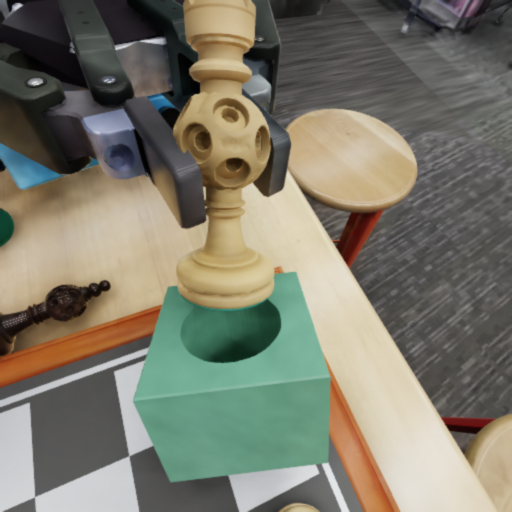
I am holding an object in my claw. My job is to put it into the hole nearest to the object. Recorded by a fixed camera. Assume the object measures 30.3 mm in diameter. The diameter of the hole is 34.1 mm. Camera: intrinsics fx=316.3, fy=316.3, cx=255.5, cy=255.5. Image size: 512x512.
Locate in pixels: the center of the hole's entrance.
[231, 323]
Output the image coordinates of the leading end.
[226, 288]
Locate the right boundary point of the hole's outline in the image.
[280, 313]
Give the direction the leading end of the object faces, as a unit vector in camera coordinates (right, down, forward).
[-0.02, 0.93, 0.36]
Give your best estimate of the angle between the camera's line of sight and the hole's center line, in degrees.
49°
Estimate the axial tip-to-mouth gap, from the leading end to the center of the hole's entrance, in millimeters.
14 mm
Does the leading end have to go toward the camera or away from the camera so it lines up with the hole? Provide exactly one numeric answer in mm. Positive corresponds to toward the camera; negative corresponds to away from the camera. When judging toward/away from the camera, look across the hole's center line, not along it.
1
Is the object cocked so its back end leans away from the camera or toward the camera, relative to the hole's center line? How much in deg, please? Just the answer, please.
Away, 8°
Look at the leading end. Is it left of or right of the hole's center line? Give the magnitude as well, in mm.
Right, 1 mm
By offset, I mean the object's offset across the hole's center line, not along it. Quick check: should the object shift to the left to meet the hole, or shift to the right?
It should shift to the left.
